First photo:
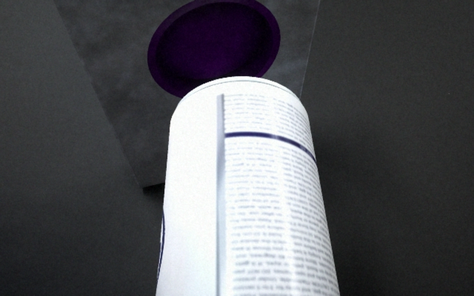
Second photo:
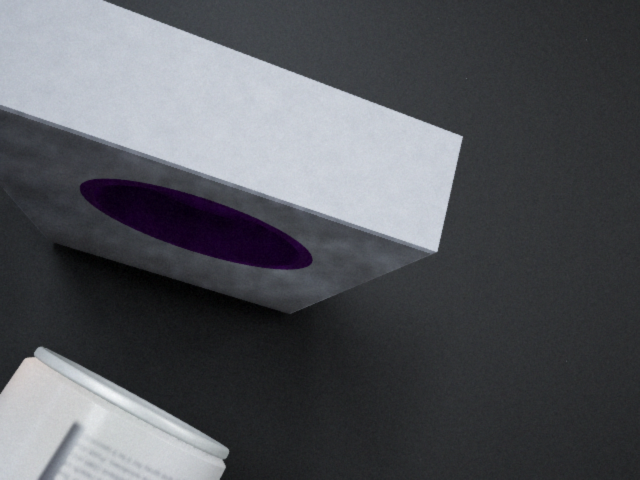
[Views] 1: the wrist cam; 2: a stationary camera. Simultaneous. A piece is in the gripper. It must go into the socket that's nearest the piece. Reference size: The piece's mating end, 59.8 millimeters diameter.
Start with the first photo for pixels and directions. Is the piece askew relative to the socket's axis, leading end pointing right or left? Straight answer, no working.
Right

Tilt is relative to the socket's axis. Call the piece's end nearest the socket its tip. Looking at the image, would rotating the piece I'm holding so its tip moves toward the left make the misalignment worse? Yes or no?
No

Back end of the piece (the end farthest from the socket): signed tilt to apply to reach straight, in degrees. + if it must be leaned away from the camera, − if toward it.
4°

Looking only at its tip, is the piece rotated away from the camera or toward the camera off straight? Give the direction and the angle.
Away from the camera, 4°

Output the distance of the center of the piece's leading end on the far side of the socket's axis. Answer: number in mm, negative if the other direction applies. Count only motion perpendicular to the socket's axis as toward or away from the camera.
-6.5
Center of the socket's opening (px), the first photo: x=216, y=54
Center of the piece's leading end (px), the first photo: x=239, y=122
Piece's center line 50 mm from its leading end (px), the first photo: x=244, y=228
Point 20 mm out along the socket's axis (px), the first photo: x=225, y=81
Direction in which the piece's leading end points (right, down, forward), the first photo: [-0.03, -0.82, 0.58]
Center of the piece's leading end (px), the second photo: x=137, y=398
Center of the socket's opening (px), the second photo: x=198, y=230
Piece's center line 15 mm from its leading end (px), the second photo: x=105, y=450
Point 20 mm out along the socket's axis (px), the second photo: x=177, y=293
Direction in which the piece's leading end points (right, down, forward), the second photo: [0.46, -0.83, 0.32]
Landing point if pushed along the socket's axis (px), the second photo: x=195, y=224
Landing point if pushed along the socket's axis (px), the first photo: x=212, y=46

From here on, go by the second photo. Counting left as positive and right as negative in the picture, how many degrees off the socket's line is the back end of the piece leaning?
13°
